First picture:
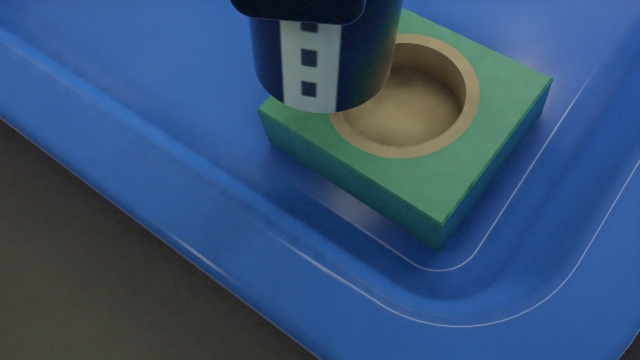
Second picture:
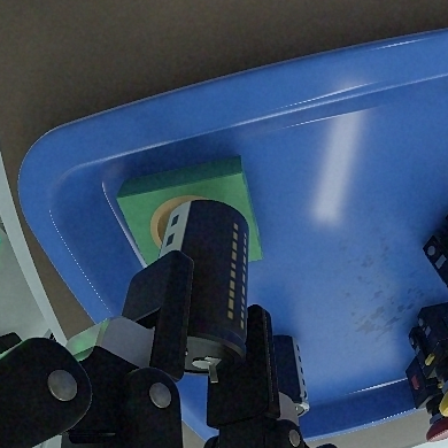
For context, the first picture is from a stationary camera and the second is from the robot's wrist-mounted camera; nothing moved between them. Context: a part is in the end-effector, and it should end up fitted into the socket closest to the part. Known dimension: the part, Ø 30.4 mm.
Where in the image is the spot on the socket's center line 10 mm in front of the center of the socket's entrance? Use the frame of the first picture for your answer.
(400, 66)
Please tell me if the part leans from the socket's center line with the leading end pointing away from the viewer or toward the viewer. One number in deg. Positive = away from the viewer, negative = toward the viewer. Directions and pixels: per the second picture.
-9
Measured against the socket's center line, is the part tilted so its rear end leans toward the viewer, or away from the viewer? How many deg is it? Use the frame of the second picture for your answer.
Away, 9°
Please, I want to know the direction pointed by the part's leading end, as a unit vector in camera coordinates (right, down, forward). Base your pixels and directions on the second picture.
[0.06, -0.53, 0.85]
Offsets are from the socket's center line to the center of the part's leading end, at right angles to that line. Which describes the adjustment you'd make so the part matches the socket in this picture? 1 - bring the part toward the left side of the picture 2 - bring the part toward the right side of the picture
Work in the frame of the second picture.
1
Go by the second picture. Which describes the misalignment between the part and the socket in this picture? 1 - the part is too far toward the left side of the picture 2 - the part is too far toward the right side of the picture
2
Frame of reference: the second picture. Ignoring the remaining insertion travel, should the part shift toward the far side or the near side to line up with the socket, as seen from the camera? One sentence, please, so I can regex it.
It should shift toward the far side.
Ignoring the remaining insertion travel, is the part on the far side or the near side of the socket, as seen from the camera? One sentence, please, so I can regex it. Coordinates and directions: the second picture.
It is on the near side.
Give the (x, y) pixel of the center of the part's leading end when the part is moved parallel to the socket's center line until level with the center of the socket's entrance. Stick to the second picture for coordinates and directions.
(210, 202)
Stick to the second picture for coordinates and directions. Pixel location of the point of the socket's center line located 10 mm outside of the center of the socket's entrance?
(190, 246)
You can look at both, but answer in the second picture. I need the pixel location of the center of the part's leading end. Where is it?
(208, 228)
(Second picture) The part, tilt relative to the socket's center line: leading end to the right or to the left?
Right
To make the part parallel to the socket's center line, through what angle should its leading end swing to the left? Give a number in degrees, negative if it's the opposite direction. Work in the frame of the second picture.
3
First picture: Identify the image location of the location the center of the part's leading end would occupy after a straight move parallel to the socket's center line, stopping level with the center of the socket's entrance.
(332, 107)
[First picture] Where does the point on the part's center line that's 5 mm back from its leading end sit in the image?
(322, 45)
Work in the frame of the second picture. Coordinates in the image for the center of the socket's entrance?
(192, 232)
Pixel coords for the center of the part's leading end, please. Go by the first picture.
(322, 60)
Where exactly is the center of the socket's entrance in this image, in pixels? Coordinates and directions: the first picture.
(400, 92)
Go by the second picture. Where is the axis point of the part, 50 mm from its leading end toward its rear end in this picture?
(190, 351)
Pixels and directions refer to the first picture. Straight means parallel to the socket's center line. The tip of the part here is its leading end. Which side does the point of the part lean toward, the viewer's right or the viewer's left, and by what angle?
The viewer's left, 9°
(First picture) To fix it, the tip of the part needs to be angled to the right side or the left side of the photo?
It needs to be angled to the right side.
